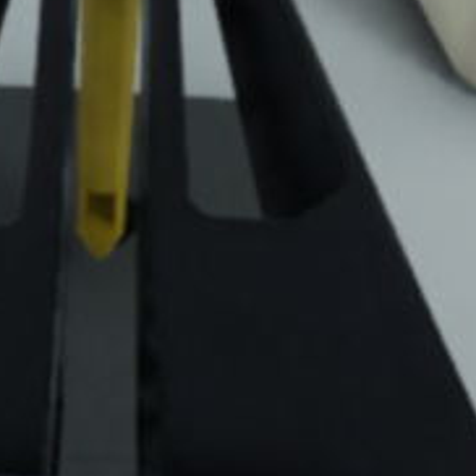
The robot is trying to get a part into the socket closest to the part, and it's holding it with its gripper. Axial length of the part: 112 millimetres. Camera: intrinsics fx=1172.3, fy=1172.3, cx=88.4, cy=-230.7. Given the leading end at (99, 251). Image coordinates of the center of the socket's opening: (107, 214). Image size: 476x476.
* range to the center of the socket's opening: 21.0 cm
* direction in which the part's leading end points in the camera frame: [-0.01, 0.73, 0.69]
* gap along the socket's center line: 7.9 mm
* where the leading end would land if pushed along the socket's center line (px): (97, 273)
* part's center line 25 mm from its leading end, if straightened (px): (106, 172)

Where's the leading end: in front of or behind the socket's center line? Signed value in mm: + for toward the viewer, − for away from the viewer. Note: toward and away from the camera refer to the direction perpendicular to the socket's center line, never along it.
10.1

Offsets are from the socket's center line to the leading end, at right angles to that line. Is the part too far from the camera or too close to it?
Too close to the camera, by 10.1 mm.

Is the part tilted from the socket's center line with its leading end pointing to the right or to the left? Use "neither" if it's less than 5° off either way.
neither
